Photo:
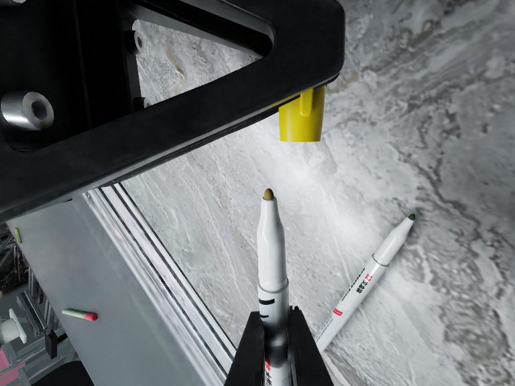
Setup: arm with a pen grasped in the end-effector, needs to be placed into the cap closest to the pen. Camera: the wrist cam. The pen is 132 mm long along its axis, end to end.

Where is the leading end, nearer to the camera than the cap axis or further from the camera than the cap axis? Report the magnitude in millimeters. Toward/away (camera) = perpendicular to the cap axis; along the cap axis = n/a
Can't tell exactly from this view: probably between 15.0 mm nearer and 2.0 mm further. I'd look again from closer, or from another side.
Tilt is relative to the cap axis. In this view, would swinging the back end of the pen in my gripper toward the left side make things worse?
No
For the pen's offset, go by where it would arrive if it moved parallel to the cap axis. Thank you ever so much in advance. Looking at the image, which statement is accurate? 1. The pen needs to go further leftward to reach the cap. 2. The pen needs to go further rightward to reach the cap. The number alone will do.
2
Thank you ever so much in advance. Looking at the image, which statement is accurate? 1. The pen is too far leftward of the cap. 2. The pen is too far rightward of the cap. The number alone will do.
1
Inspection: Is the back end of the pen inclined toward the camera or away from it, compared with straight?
The back end is inclined 12° away from the camera.
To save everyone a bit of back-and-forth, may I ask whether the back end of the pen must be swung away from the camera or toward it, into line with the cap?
Toward
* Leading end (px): [268, 188]
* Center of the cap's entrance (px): [299, 141]
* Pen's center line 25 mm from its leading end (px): [272, 263]
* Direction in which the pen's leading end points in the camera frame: [-0.06, -0.90, -0.43]
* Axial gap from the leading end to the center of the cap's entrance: 12.0 mm
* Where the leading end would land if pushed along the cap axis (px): [269, 142]
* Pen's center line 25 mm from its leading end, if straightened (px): [267, 273]
